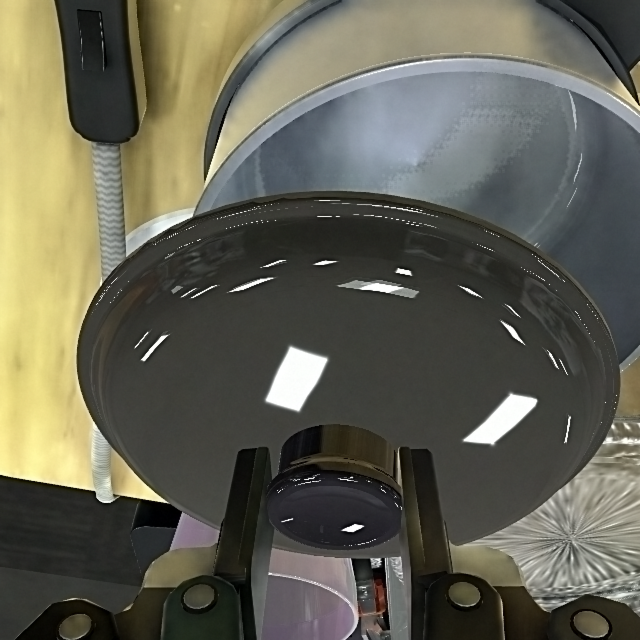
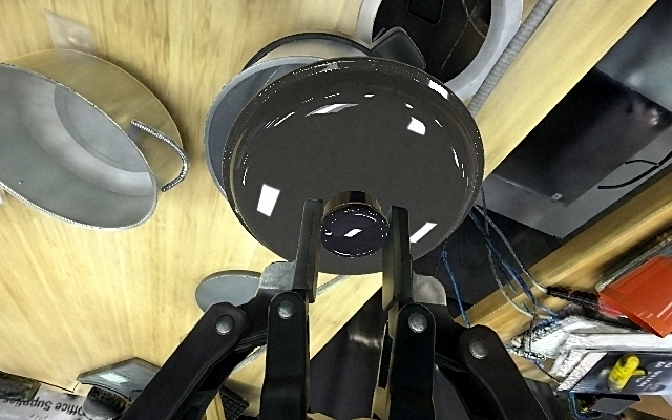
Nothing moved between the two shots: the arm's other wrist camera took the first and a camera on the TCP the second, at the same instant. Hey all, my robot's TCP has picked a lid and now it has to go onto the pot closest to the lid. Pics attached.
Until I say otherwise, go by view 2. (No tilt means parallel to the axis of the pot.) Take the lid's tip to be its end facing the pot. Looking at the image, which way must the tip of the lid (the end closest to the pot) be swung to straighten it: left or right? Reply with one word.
right

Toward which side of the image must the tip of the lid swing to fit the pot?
Right

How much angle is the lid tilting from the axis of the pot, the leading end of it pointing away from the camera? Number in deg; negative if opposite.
0

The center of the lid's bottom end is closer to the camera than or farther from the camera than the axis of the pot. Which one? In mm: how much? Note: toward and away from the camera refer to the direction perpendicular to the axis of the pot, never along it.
10.9 mm closer

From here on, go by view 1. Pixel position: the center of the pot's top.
(434, 295)

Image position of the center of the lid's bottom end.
(342, 408)

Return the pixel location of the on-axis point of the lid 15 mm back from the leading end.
(338, 462)

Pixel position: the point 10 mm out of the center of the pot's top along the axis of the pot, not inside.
(438, 324)

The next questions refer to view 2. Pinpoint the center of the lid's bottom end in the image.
(351, 193)

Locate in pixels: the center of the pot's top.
(311, 173)

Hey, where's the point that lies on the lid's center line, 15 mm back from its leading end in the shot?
(352, 214)

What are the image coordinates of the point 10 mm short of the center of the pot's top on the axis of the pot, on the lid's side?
(308, 183)

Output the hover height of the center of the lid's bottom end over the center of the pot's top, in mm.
27.6

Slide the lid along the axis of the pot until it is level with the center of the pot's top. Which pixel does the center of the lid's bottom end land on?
(353, 163)

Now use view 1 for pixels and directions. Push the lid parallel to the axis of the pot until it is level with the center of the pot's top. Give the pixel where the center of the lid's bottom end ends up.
(340, 324)

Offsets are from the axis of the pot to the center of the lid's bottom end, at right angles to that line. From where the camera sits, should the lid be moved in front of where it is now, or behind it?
in front

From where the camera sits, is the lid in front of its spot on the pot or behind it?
behind
